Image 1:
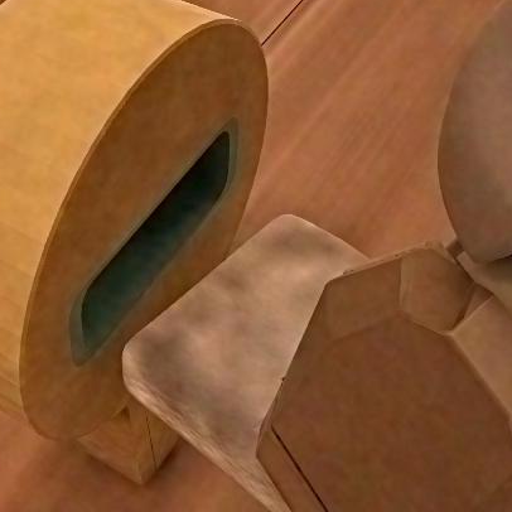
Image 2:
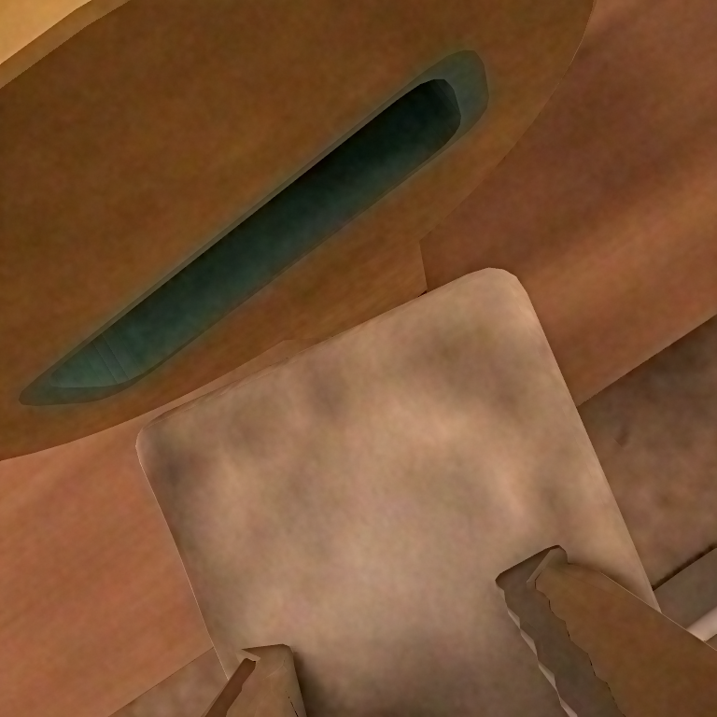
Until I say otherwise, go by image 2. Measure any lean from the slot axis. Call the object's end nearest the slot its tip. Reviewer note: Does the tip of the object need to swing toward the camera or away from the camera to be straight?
The tip needs to swing 4° away from the camera.

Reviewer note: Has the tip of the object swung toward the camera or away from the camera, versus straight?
The tip has swung 4° toward the camera.

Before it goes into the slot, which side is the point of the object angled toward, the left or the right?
It's angled toward the right.

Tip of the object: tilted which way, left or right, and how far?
11° to the right

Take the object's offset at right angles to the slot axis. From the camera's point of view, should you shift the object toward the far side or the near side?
The near side

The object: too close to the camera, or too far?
Too far
